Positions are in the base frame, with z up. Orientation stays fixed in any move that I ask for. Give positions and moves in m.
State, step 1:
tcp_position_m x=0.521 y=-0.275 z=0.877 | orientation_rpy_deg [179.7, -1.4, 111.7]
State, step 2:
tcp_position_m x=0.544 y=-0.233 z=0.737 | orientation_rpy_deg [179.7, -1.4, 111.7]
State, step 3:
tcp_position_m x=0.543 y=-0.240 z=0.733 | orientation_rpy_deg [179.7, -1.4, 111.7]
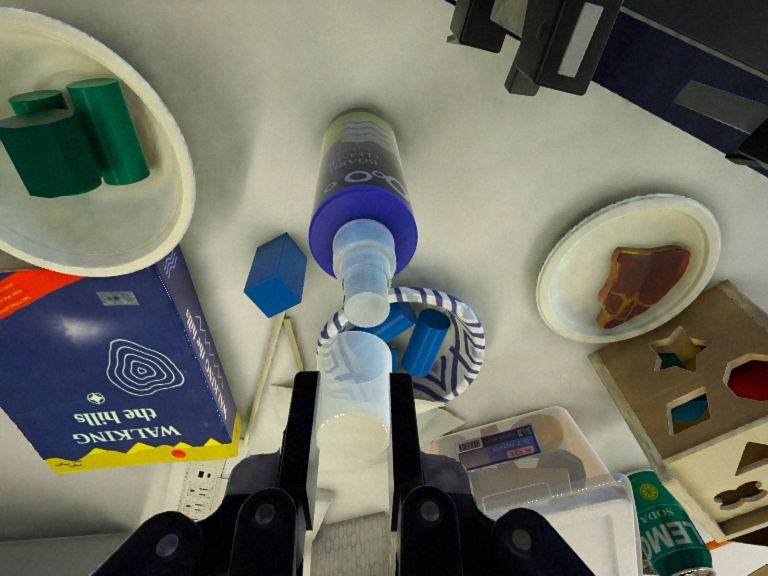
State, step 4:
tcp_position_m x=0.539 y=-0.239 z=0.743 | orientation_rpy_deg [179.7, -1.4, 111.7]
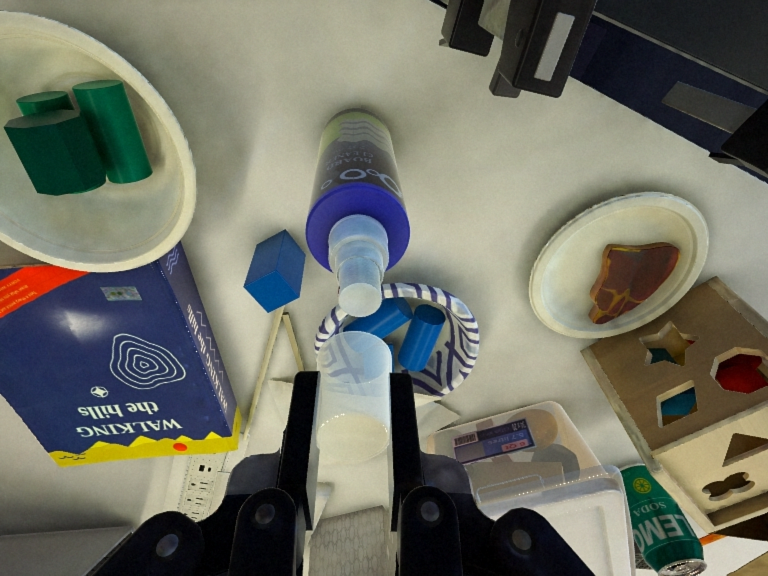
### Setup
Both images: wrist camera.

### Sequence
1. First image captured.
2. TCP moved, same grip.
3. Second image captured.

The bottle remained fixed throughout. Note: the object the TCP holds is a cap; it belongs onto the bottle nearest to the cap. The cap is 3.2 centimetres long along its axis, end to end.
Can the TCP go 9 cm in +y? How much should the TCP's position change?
x=0.000 y=0.090 z=0.000
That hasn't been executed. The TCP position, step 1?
x=0.521 y=-0.275 z=0.877
